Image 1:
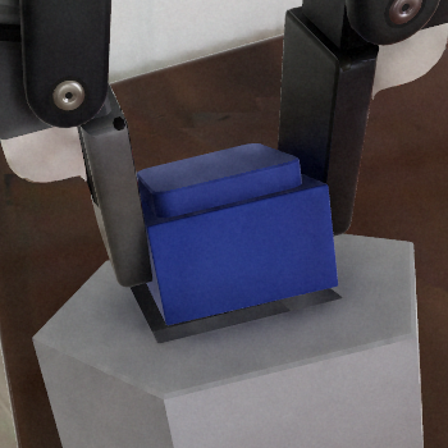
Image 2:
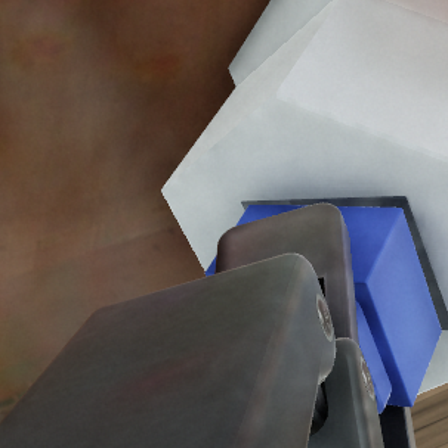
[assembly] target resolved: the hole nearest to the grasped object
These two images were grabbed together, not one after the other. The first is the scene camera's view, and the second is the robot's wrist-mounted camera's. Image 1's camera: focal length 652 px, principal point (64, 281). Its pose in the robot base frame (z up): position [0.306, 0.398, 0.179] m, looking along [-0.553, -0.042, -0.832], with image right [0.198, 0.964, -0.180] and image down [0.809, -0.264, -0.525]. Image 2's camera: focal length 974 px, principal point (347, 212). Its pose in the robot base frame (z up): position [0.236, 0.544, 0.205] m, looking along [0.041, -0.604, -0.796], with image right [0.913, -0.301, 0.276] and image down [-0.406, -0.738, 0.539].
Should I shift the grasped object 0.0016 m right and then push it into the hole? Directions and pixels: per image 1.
Not yet. That move goes the wrong way. Roll the grasped object 2° counterclockwise, as seen from its rear end. Move the grasped object 0.0016 m left. Then push it straight in.
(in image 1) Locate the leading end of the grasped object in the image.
(228, 279)
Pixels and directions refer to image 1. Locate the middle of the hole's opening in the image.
(221, 288)
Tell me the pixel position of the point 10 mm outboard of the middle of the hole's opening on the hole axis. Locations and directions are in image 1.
(214, 242)
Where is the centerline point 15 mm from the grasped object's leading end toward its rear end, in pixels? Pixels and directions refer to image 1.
(217, 208)
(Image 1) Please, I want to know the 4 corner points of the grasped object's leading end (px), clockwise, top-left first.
(141, 273), (278, 241), (339, 286), (166, 326)
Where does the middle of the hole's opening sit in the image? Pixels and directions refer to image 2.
(348, 266)
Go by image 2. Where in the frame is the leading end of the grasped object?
(346, 268)
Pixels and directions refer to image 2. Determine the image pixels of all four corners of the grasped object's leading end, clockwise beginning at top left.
(248, 203), (402, 206), (443, 331), (300, 319)
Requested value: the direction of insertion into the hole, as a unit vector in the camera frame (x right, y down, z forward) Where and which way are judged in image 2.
[0.33, -0.65, 0.68]
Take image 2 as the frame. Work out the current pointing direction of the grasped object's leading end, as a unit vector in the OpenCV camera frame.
[0.36, -0.65, 0.67]
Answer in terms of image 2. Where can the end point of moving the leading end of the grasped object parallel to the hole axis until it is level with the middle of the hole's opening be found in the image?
(350, 261)
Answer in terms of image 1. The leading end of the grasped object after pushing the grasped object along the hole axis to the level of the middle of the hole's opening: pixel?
(229, 288)
